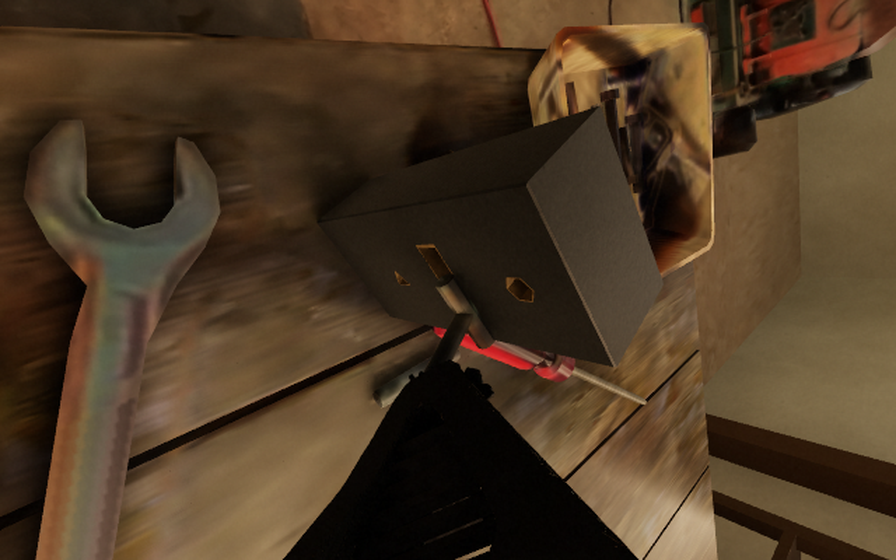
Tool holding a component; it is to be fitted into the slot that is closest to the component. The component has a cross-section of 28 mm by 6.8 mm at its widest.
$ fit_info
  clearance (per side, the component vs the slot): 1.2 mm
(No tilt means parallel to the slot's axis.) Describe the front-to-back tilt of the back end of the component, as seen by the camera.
Leaning toward the camera

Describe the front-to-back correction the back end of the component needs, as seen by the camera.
Leaning away from the camera

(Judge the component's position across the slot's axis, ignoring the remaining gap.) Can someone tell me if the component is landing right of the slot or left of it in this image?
It's landing right of it.

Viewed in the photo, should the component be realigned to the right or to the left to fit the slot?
Left

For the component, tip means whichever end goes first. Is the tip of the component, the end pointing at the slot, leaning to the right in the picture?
No

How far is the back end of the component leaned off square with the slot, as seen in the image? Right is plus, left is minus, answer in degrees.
9°
